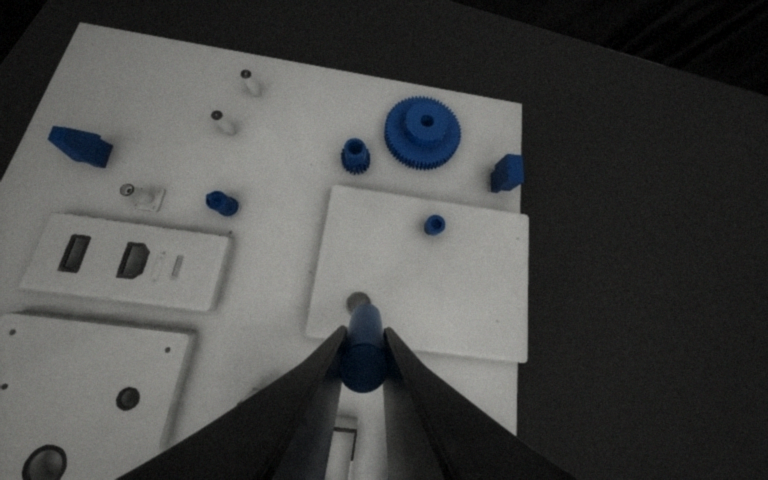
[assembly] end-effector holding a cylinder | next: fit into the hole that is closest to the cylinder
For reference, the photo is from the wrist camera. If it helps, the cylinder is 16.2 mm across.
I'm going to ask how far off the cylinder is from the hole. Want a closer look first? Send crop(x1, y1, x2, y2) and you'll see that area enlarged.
crop(310, 270, 420, 380)
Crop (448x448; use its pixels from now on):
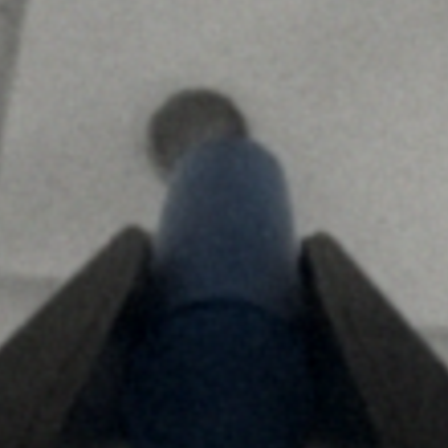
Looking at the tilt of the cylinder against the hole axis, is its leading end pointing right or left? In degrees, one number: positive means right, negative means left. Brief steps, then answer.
Leading end at (228, 195)
30 mm back along its center line: (223, 293)
If it were straight, that would be at (229, 238)
The difference has a component of 4.7 px left
At about 9.95 px/mm, that's 4.7 / 9.95 = 0.5 mm
Its tail end leans asin(0.5 / 30) = 1° that way, so its leading end points right
=> 1
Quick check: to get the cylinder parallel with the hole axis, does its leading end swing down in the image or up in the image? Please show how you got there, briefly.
Leading end at (228, 195)
30 mm back along its center line: (223, 293)
If it were straight, that would be at (229, 238)
The difference has a component of 55.9 px down in the image
At about 10.53 px/mm, that's 55.9 / 10.53 = 5.3 mm
Its tail end leans asin(5.3 / 30) = 10° that way, so its leading end points up in the image
=> down
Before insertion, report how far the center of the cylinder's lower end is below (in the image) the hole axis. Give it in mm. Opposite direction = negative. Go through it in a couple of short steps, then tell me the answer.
Leading end at (228, 195), hole at (197, 140)
Gap along the axis ≈ 29.0 mm
Pushed straight in, it lands at (227, 169)
Its miss has a component of 28.8 px down in the image
Scale that way ≈ 6.36 px/mm
Offset = 28.8 / 6.36 = 4.5 mm
=> 4.5
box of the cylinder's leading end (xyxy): [166, 134, 288, 256]
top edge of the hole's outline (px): (198, 88)
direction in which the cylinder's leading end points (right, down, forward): [-0.06, 0.01, 1.00]
